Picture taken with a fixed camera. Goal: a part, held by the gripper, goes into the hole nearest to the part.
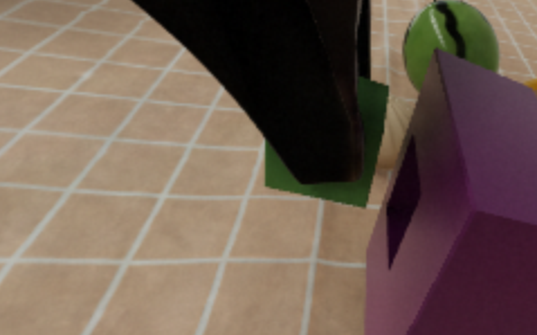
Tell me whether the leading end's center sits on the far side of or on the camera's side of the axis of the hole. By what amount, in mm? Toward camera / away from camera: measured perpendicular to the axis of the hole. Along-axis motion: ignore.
Unclear from this view: probably between 16.0 mm to the far side and 31.0 mm to the far side. A closer look or another angle would help.
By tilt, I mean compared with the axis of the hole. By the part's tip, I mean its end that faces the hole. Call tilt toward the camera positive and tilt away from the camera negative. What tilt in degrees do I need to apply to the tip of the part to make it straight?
-5°
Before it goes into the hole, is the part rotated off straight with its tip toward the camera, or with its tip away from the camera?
It's rotated with its tip toward the camera.
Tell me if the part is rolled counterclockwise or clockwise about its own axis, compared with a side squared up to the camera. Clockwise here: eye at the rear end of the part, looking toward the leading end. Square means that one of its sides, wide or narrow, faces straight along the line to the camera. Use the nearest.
clockwise
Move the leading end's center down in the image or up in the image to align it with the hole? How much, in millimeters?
16.5 mm down
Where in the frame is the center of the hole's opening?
(401, 201)
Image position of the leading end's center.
(378, 147)
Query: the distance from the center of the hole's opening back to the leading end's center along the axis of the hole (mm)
8.4
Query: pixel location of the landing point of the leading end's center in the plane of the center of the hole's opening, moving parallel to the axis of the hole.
(400, 153)
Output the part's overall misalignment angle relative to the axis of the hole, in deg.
5
